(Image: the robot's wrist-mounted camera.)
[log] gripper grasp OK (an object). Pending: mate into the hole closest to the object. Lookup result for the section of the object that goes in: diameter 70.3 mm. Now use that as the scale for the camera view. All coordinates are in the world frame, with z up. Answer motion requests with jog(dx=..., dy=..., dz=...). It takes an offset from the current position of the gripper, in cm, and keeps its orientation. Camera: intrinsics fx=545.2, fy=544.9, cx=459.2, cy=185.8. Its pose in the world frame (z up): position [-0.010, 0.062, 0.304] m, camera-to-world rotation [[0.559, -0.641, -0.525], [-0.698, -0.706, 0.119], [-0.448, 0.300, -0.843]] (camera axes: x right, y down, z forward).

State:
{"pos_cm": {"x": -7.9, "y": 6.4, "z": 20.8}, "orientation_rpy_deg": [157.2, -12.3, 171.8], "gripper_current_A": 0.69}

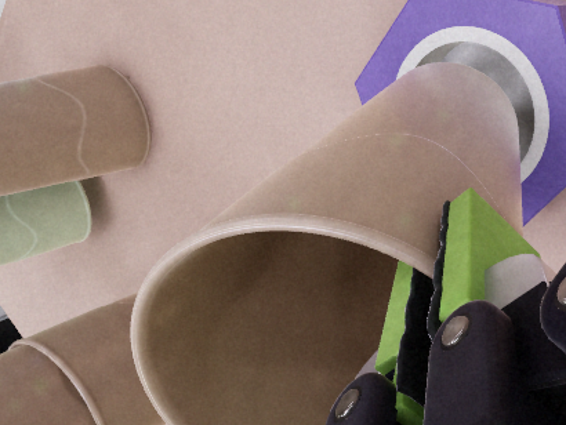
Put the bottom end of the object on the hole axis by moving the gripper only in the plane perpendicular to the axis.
jog(dx=0.6, dy=0.1, dz=0.0)
